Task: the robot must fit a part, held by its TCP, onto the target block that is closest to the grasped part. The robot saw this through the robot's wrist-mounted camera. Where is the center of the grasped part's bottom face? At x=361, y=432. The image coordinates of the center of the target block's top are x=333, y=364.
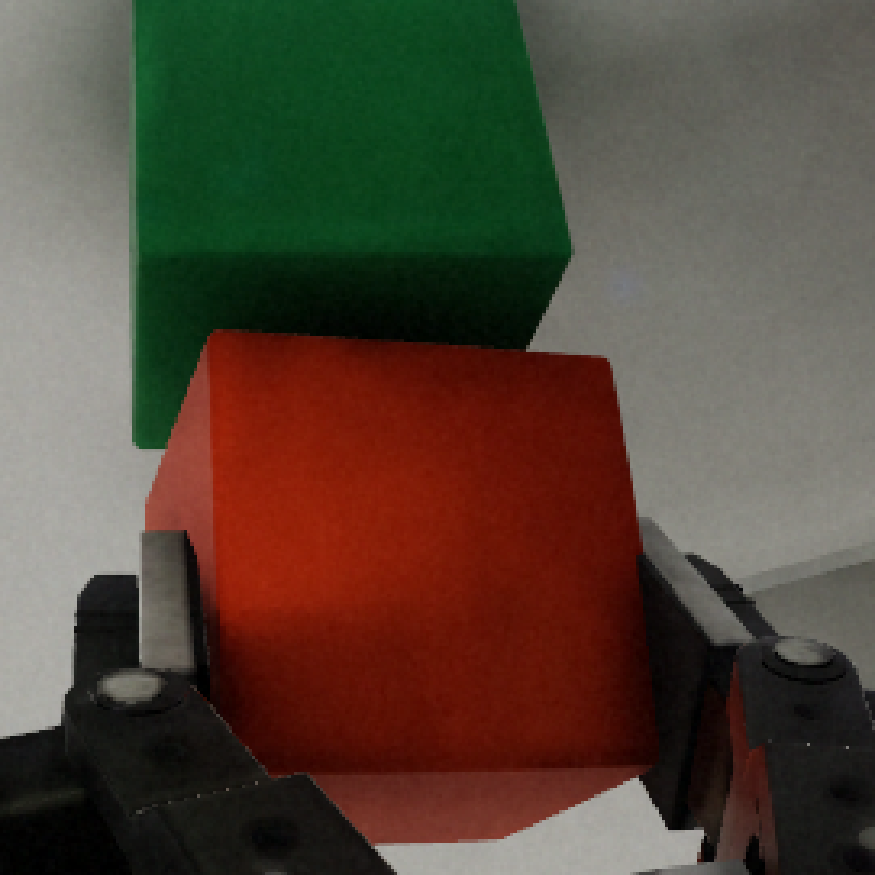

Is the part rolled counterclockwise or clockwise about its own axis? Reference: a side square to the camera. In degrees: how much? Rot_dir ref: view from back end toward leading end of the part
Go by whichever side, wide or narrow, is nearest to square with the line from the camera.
clockwise, 19°
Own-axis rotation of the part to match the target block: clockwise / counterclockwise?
counterclockwise
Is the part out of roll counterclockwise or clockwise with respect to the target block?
clockwise
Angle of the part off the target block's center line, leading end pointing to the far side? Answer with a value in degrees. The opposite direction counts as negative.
-1
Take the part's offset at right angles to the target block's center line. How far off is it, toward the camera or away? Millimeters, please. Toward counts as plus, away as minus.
-10 mm
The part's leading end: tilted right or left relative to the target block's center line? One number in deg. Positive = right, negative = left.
0
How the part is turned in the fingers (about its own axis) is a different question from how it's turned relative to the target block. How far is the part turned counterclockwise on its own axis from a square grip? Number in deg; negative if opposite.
-9
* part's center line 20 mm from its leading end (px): x=373, y=578
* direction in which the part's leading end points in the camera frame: [-0.01, -0.89, 0.45]
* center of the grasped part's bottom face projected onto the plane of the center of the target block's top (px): x=358, y=400
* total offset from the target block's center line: 0.011 m
